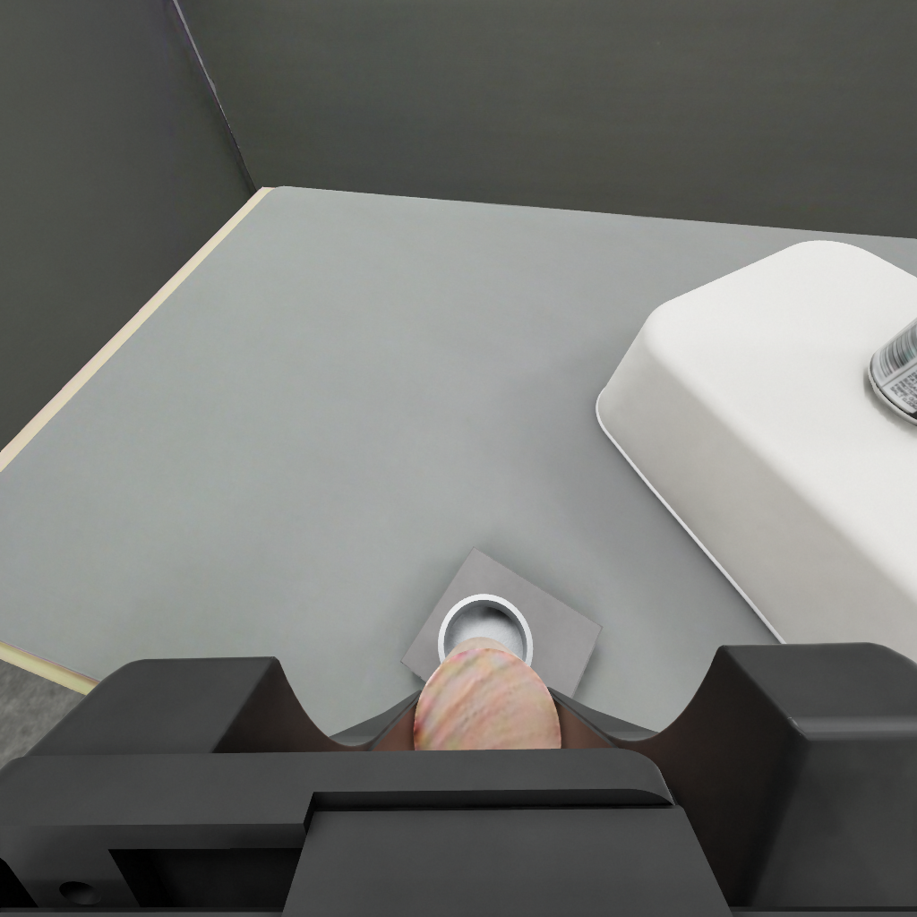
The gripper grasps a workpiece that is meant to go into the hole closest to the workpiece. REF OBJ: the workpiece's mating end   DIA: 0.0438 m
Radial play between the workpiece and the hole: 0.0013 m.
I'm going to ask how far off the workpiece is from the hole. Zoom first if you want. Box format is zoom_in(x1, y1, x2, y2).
zoom_in(300, 510, 660, 870)
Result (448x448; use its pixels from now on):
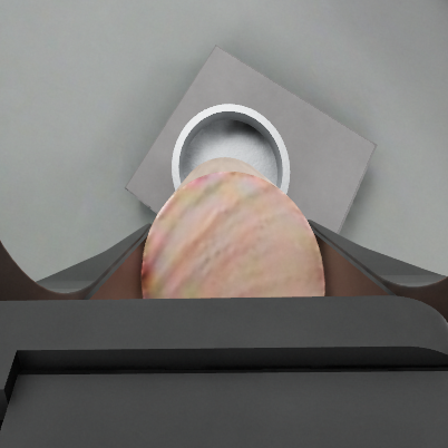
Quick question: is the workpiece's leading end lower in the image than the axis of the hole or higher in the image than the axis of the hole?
lower
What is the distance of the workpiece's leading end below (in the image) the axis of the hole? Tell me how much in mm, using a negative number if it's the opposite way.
+18.6
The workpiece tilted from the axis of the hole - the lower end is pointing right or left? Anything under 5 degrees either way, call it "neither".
neither
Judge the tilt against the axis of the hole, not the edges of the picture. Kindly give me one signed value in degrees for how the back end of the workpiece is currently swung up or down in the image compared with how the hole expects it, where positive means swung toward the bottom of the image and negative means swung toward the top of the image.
+6°
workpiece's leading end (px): [226, 214]
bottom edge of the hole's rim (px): [232, 227]
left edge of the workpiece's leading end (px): [174, 214]
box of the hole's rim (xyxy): [178, 111, 282, 226]
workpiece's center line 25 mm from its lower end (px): [227, 224]
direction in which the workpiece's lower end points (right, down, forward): [0.04, 0.40, 0.92]
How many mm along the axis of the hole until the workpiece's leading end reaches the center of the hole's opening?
Can't tell exactly from nearly end-on: roughly 0 to 12 mm. A look from the side would help.
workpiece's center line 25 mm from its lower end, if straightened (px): [225, 216]
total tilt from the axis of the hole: 6 degrees
